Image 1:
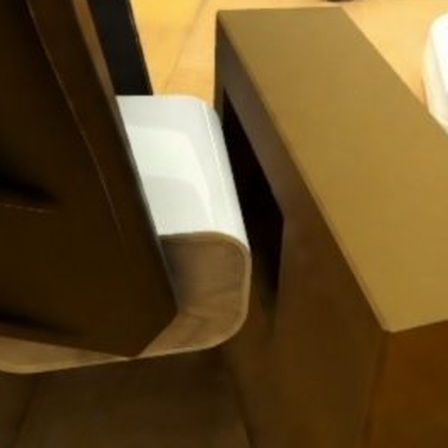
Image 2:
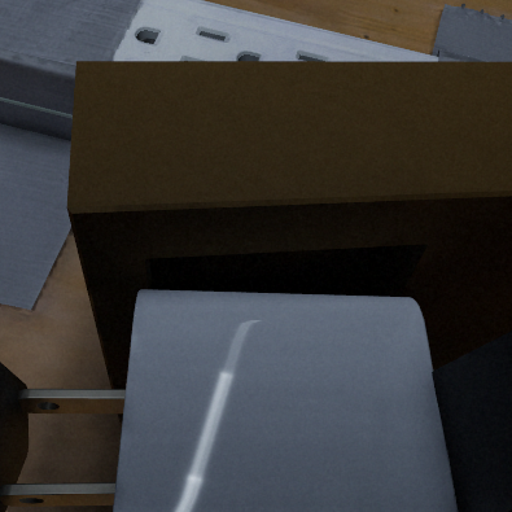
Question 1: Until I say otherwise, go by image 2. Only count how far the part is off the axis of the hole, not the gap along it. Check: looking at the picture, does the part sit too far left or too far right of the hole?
Too far left
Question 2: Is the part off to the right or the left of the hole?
It's off to the left.
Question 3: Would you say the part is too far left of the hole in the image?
Yes
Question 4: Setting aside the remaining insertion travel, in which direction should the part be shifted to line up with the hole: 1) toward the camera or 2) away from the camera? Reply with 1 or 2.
1
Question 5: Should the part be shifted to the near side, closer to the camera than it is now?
Yes
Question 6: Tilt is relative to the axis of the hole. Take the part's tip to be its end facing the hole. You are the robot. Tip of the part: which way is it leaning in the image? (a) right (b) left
a
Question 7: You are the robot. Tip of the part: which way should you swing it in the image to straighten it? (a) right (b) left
b
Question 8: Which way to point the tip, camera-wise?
Toward the camera.
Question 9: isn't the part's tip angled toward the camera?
no
